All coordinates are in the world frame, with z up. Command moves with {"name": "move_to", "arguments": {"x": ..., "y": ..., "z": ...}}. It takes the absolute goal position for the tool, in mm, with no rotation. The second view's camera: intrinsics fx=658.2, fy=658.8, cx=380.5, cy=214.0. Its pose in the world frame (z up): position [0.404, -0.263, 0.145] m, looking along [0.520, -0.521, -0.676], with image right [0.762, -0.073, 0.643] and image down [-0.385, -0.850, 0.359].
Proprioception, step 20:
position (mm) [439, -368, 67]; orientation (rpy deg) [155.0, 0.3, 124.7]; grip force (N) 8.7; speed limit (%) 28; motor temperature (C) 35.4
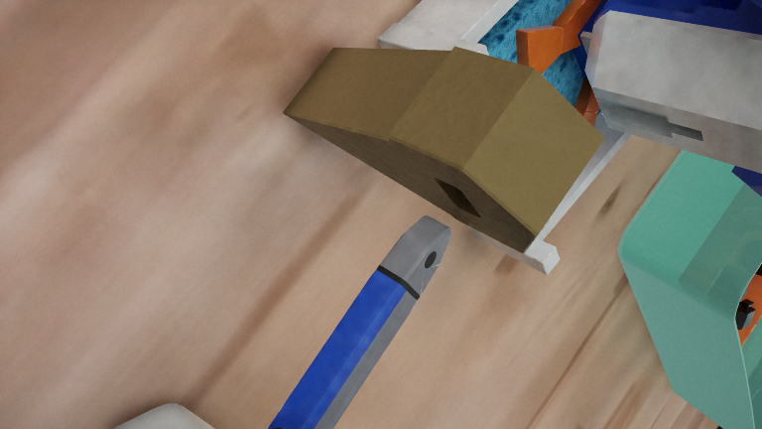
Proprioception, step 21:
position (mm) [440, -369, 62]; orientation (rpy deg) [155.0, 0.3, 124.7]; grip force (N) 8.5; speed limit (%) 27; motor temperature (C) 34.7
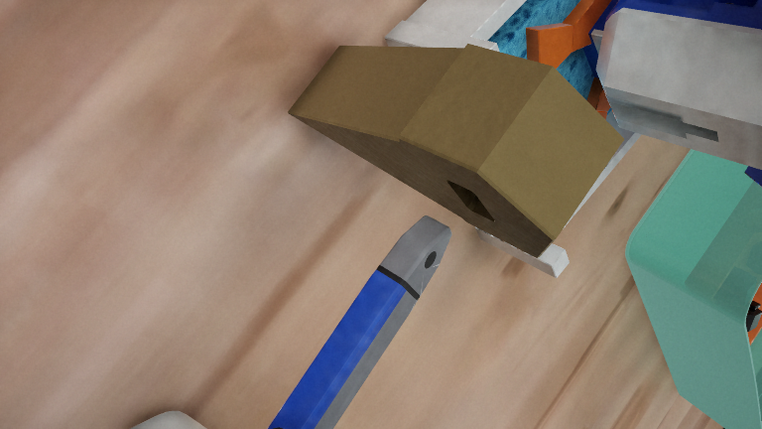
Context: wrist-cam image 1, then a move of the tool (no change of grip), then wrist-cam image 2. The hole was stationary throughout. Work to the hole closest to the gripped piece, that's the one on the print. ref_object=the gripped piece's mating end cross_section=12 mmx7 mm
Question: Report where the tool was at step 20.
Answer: [439, -368, 67]

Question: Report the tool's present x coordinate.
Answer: 440
